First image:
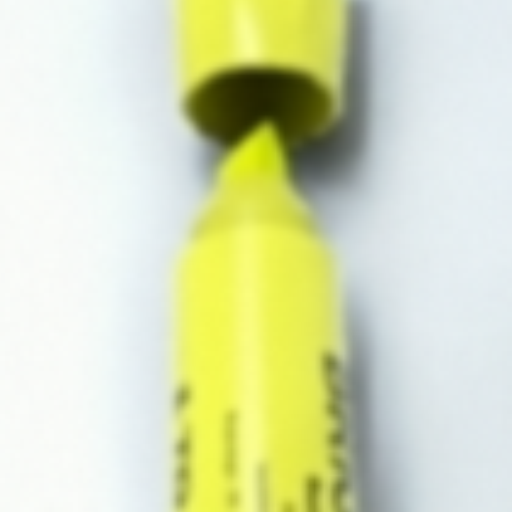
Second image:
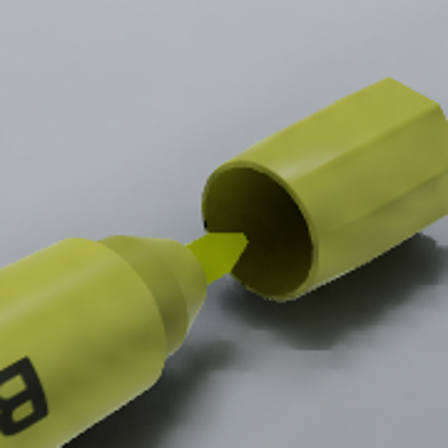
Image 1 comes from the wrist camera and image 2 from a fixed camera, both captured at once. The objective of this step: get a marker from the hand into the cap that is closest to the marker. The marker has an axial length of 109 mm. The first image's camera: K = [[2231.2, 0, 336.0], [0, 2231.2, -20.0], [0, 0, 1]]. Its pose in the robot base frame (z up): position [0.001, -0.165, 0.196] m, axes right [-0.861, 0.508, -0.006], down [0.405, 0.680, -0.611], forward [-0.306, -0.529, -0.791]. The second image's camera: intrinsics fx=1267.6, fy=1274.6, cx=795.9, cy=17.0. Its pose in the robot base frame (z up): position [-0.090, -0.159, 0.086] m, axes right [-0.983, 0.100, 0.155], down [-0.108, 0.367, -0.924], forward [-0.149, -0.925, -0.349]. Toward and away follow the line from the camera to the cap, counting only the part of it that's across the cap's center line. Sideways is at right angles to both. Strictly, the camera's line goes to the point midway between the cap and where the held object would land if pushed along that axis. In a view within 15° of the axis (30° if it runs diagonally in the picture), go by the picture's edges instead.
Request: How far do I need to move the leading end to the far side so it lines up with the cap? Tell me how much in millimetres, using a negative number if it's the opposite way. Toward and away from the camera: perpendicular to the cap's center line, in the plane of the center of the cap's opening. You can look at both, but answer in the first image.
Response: -0.3

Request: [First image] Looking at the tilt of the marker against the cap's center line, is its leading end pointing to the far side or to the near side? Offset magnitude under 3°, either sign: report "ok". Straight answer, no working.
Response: ok

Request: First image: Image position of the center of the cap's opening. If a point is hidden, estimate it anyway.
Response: (260, 108)

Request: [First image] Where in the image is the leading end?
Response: (255, 131)

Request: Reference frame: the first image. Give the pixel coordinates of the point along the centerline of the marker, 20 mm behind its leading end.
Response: (261, 304)

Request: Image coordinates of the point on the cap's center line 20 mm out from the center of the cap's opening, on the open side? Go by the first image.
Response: (262, 280)

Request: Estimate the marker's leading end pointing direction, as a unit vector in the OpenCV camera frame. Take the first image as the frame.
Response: [-0.05, -0.78, 0.62]

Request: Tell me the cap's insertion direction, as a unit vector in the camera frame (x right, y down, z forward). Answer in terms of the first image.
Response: [-0.03, -0.79, 0.61]

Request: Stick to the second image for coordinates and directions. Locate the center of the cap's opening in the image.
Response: (257, 231)

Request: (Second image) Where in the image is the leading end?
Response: (234, 243)

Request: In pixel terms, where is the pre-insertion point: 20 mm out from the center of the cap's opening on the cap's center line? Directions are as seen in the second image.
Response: (92, 323)

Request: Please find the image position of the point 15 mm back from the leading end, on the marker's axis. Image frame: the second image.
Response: (112, 310)

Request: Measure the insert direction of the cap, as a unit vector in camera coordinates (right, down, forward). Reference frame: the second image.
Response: [0.38, -0.27, 0.88]

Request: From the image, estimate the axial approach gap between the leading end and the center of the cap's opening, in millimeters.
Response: 2.6

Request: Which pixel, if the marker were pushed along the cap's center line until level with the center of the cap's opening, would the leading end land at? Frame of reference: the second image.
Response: (253, 232)

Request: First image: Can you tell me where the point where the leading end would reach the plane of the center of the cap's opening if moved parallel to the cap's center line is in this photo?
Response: (254, 109)
